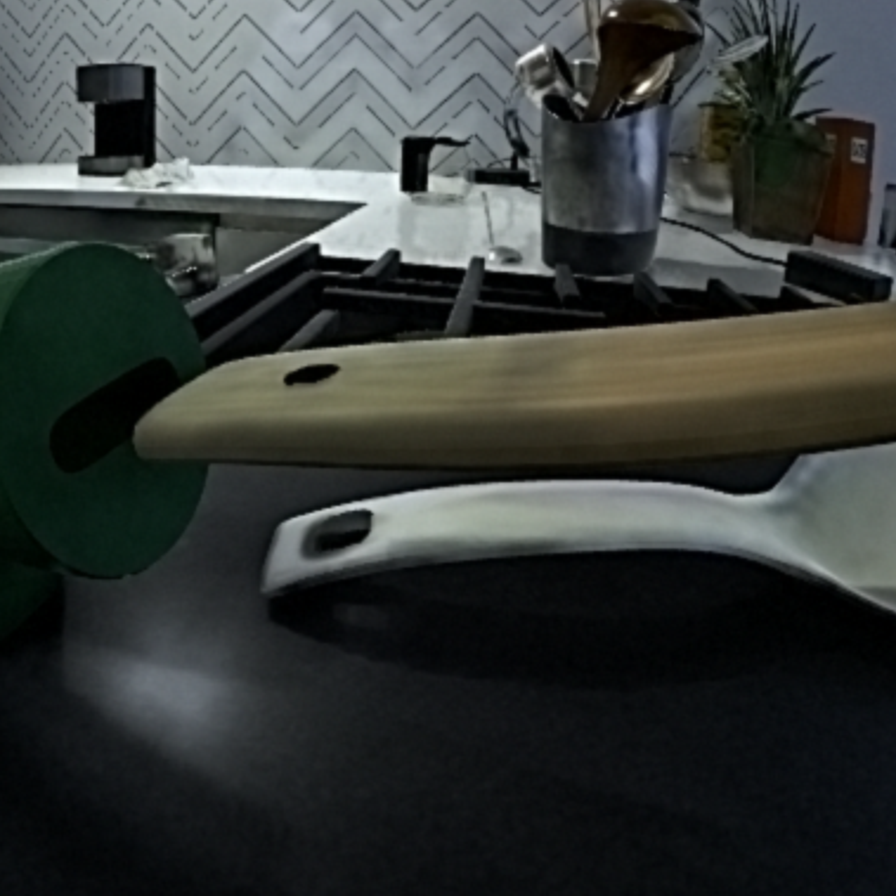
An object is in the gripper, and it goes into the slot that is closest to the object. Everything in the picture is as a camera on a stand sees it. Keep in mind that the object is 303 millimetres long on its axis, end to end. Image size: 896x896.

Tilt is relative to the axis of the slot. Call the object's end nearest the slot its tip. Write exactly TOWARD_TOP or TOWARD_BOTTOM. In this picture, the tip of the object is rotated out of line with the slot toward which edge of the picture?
TOWARD_TOP

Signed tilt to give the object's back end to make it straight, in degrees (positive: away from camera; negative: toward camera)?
+4°

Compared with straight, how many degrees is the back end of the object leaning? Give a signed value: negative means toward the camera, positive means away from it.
-4°
